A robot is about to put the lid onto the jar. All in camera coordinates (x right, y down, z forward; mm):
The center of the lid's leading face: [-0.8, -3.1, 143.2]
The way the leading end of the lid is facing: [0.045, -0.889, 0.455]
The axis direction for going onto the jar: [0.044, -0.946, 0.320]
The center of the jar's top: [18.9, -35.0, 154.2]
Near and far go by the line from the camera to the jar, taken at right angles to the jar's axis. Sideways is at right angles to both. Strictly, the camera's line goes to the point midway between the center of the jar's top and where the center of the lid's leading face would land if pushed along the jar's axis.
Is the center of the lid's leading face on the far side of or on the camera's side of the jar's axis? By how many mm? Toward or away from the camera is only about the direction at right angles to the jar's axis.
1 mm to the camera's side
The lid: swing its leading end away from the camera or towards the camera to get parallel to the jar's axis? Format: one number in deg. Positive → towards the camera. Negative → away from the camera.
8.4
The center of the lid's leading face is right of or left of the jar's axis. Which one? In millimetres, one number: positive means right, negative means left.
-18
